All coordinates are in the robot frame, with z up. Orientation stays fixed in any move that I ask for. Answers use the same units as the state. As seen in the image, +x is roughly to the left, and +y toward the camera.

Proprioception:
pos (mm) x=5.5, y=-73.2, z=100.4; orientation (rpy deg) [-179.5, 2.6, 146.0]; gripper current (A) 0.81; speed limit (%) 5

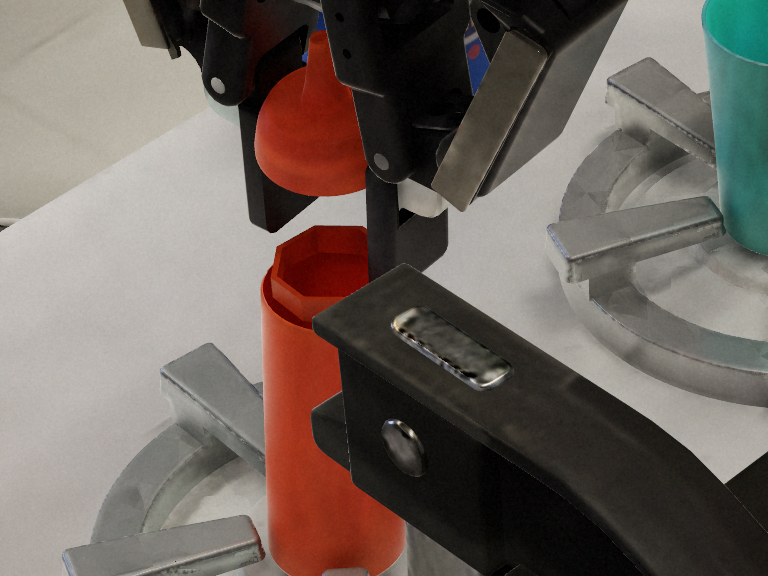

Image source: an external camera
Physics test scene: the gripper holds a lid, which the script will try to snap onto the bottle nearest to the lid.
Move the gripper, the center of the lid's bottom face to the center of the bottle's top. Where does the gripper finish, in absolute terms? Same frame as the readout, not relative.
x=7.2, y=-67.1, z=70.3
